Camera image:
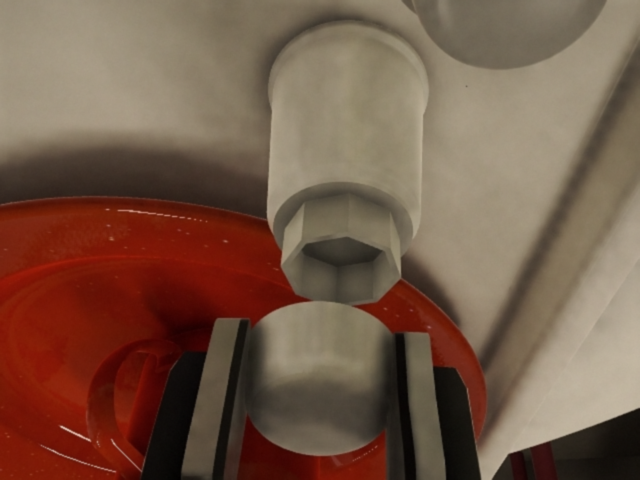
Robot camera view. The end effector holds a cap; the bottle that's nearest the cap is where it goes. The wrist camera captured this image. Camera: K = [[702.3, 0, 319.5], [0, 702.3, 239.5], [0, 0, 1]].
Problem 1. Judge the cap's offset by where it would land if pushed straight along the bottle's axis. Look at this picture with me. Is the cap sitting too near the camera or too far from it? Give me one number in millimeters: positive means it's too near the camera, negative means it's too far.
-6.3 mm
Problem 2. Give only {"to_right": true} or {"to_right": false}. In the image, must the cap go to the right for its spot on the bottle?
{"to_right": true}
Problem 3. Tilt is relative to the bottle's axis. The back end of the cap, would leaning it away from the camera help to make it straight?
Yes
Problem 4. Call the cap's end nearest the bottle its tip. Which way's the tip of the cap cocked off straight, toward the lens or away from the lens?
Away
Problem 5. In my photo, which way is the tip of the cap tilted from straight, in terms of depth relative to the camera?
Away from the camera
